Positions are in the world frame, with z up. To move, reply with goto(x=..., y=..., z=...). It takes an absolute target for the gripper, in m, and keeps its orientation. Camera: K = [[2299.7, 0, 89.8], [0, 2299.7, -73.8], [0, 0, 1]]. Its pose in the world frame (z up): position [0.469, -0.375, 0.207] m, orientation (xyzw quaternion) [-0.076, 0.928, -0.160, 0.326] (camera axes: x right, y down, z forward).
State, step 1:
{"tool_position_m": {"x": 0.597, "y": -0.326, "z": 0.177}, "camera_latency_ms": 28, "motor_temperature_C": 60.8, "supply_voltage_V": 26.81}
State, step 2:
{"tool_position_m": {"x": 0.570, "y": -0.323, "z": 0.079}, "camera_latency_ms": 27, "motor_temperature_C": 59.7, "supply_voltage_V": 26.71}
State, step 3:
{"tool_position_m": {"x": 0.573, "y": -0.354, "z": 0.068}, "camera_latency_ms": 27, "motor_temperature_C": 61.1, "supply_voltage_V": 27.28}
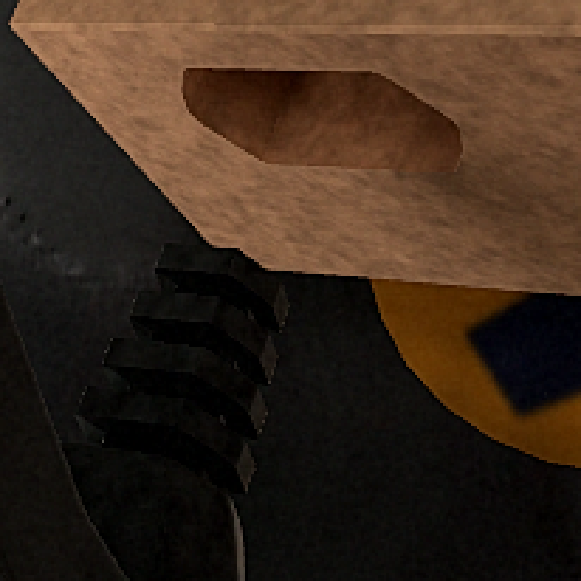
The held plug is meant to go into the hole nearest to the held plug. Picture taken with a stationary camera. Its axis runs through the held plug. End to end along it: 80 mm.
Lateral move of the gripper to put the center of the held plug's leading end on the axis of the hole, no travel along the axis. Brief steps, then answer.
Now at {"x": 0.573, "y": -0.354, "z": 0.068}
Move by {"x": -0.002, "y": 0.000, "z": -0.001}
x: 0.573 - 0.002 = 0.571
y: -0.354 + 0.000 = -0.354
z: 0.068 - 0.001 = 0.067
So: goto(x=0.571, y=-0.354, z=0.067)
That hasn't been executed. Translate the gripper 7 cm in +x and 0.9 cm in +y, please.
goto(x=0.643, y=-0.345, z=0.068)
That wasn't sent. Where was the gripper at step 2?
{"x": 0.570, "y": -0.323, "z": 0.079}
